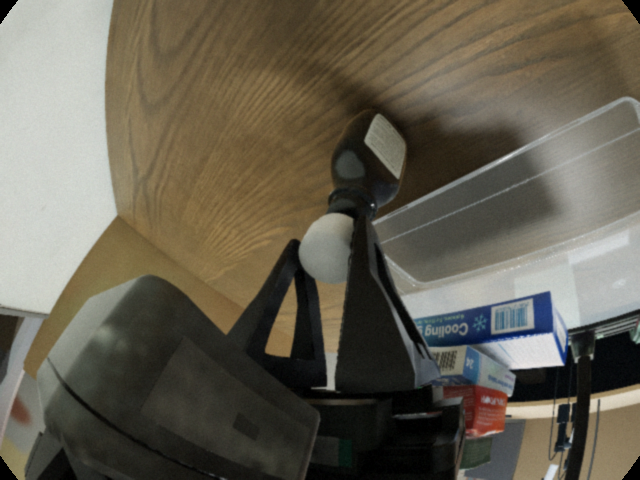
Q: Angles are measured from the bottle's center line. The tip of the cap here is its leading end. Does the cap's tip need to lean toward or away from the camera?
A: It needs to lean toward the camera.

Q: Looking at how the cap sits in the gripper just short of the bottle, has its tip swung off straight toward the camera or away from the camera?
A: Its tip has swung 23° away from the camera.
